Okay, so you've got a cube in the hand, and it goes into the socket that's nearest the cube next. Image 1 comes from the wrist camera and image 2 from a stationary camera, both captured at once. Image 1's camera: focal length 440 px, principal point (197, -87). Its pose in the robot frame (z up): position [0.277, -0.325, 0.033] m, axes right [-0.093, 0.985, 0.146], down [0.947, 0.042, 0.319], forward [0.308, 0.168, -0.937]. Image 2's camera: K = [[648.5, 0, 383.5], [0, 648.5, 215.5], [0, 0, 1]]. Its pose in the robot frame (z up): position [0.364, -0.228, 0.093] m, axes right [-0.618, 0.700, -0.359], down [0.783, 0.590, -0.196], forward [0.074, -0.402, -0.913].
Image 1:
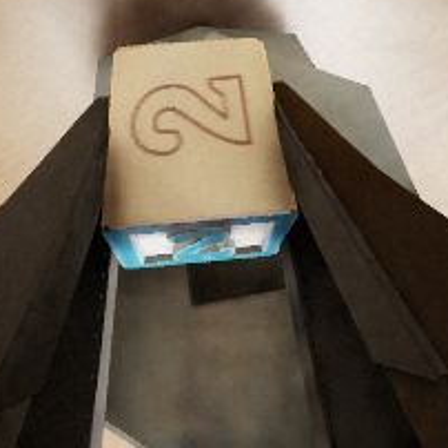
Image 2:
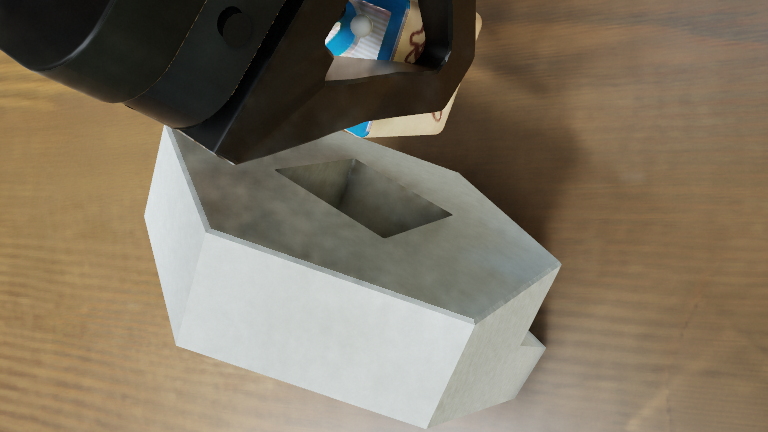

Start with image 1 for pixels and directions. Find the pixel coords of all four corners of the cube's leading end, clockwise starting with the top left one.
(130, 112), (251, 102), (276, 255), (123, 269)

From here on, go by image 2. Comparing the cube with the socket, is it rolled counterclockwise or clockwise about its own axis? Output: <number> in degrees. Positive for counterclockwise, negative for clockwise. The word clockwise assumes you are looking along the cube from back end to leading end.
-4

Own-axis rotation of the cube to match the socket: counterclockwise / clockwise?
Counterclockwise

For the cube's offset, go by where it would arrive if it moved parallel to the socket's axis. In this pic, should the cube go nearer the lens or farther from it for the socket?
Nearer

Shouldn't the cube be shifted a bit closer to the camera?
Yes

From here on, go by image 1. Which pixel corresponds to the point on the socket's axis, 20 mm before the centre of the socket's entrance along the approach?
(255, 178)

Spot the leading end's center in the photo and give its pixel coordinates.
(195, 176)

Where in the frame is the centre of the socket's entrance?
(247, 207)

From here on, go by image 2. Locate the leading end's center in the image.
(357, 113)

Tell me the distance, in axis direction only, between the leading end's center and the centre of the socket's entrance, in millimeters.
14.4

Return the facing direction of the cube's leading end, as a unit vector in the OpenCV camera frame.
[-0.31, 0.87, 0.37]

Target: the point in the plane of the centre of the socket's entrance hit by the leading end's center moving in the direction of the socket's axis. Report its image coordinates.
(338, 168)

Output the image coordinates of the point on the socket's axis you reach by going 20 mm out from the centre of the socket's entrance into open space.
(396, 112)

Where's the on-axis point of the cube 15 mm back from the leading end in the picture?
(376, 51)

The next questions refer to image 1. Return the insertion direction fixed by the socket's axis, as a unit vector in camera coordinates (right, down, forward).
[-0.01, 0.74, 0.67]

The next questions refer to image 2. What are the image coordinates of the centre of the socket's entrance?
(367, 193)

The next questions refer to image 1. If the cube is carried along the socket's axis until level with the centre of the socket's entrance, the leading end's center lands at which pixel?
(194, 196)

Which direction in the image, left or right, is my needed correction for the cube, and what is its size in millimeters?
Right, 12.6 mm
